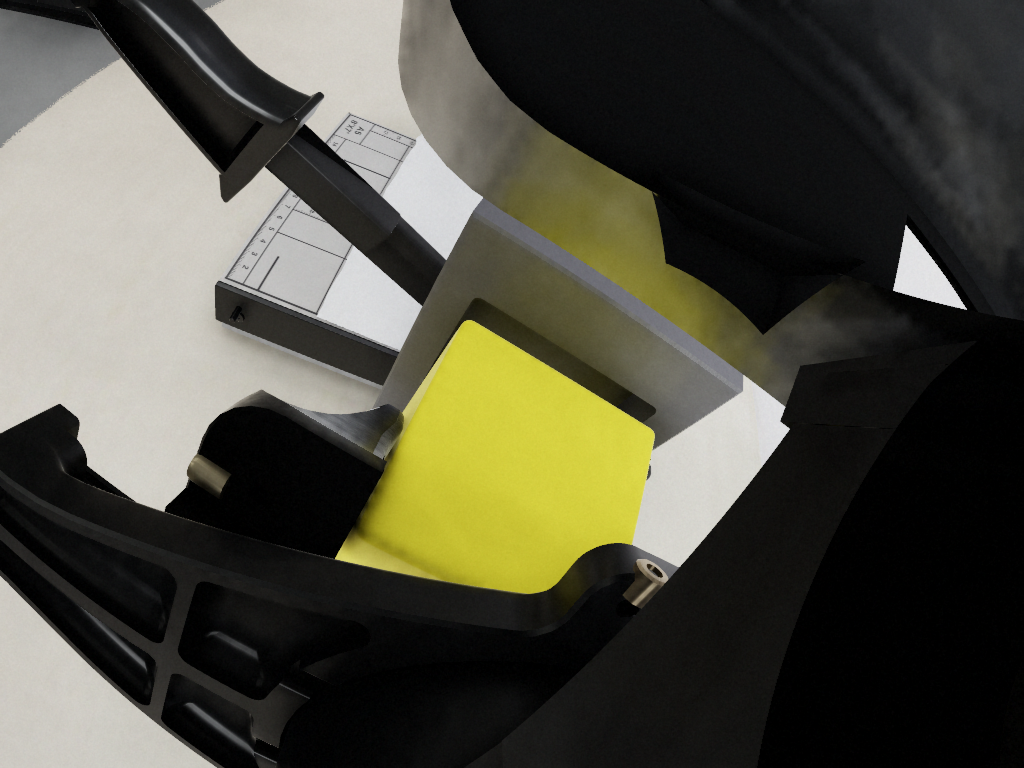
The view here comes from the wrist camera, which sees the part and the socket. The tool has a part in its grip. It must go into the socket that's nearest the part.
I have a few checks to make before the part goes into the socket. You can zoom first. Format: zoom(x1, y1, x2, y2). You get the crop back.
zoom(250, 110, 820, 680)
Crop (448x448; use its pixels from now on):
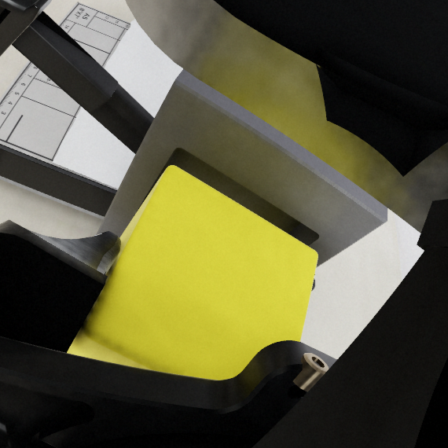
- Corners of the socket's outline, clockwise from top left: (177, 145), (321, 236), (238, 293), (125, 229)
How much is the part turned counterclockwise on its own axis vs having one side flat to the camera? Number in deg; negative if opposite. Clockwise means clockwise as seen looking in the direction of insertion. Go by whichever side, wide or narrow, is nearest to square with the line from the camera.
-15.9
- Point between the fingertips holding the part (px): (186, 302)
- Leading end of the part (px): (210, 243)
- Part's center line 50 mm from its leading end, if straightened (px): (162, 359)
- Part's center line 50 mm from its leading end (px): (163, 362)
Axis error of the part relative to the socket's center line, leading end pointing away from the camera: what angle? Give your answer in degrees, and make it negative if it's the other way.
-3.1
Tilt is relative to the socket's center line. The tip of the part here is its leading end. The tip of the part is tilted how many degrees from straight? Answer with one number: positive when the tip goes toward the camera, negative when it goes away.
+3.1°
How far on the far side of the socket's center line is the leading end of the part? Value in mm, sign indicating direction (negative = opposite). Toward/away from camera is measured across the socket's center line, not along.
-3.6
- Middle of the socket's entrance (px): (213, 232)
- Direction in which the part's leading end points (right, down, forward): [0.31, -0.75, 0.58]
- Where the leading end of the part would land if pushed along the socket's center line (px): (216, 227)
